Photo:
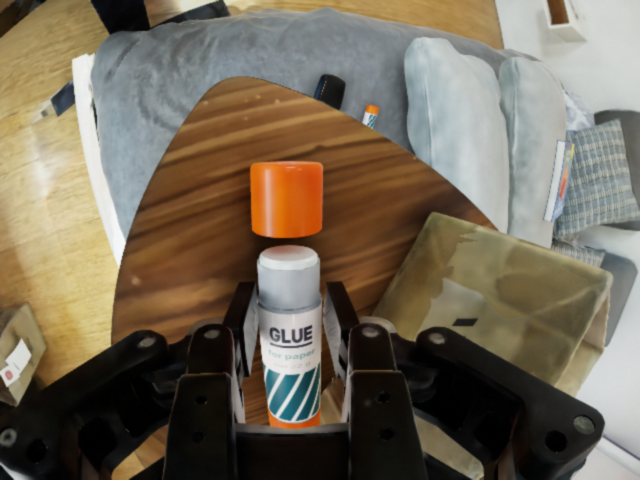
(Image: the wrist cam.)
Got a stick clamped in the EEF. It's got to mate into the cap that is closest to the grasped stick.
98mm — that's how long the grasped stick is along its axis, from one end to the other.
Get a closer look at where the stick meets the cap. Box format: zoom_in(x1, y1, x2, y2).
zoom_in(160, 210, 410, 460)
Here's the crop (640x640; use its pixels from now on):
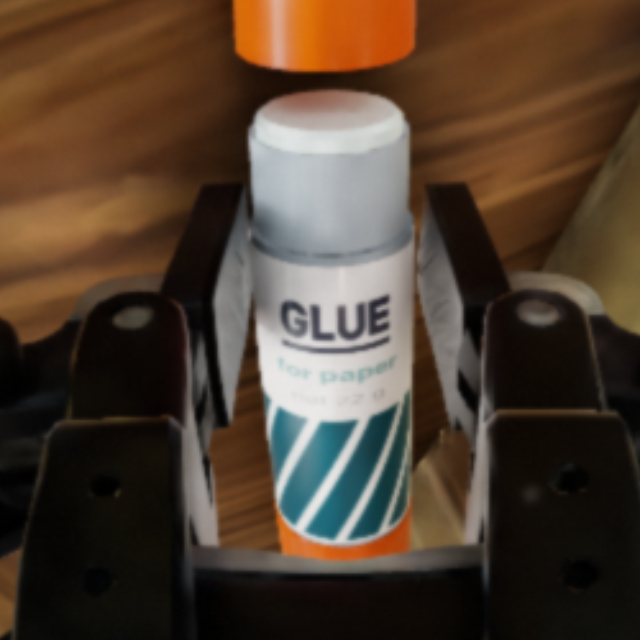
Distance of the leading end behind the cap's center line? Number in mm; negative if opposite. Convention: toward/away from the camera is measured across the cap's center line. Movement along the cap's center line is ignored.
-3.7
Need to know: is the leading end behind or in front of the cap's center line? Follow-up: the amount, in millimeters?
3.7 mm in front
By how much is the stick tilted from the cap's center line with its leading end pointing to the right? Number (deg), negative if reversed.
0
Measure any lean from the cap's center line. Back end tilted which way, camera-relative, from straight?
Toward the camera.
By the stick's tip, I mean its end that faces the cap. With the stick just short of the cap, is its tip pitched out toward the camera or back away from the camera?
Back away from the camera
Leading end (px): x=328, y=107
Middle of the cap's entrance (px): x=325, y=45
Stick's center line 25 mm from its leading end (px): x=332, y=255
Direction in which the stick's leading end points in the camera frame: [0.01, -0.97, -0.25]
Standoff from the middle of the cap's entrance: 8.7 mm
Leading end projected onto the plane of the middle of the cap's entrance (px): x=327, y=52
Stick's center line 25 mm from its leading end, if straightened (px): x=333, y=251
